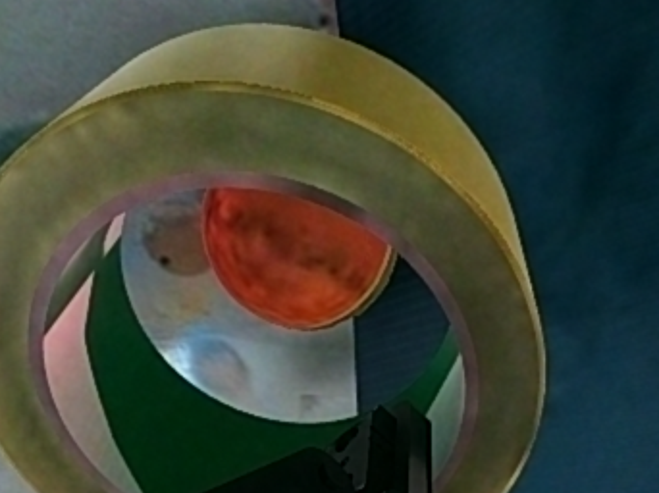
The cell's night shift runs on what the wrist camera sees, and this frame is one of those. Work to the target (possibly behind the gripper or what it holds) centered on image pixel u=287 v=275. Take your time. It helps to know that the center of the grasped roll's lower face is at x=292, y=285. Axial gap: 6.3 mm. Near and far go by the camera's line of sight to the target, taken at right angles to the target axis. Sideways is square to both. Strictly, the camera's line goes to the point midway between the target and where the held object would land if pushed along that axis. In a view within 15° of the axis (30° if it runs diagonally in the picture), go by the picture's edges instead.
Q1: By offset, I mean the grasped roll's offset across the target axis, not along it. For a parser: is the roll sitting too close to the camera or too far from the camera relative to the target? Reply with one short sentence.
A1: It is too close to the camera.
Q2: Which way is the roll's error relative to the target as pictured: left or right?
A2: Right
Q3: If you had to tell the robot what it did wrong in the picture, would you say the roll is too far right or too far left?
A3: I'd say it's too far right.
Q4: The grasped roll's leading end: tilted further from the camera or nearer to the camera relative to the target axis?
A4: further
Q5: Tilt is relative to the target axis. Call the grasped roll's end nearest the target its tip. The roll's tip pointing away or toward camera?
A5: away
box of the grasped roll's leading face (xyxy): [48, 24, 519, 469]
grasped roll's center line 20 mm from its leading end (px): x=280, y=326
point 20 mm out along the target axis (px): x=273, y=320
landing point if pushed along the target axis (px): x=296, y=272
